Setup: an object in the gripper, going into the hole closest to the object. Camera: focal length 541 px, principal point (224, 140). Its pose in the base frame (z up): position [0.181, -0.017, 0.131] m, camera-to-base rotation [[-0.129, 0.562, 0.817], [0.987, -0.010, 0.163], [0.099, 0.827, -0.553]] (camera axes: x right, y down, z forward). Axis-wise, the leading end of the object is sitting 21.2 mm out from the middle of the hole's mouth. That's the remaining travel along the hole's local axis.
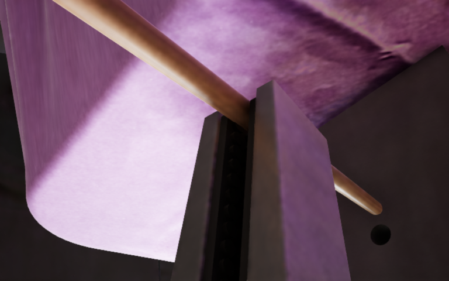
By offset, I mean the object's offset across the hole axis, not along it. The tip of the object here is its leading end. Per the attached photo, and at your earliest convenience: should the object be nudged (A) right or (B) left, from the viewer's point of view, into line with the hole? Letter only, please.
B
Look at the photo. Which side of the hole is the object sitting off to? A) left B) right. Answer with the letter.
B
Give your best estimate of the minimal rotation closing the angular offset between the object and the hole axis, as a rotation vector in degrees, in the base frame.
[0, 0, 0]
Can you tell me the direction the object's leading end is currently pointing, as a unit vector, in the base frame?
[0.70, 0.71, 0.01]
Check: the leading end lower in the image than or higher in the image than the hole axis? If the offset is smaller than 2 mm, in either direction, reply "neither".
neither
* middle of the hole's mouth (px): (380, 234)
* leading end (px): (378, 209)
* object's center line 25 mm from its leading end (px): (339, 182)
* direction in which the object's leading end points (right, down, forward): [0.61, 0.39, 0.69]
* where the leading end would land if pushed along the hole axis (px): (404, 229)
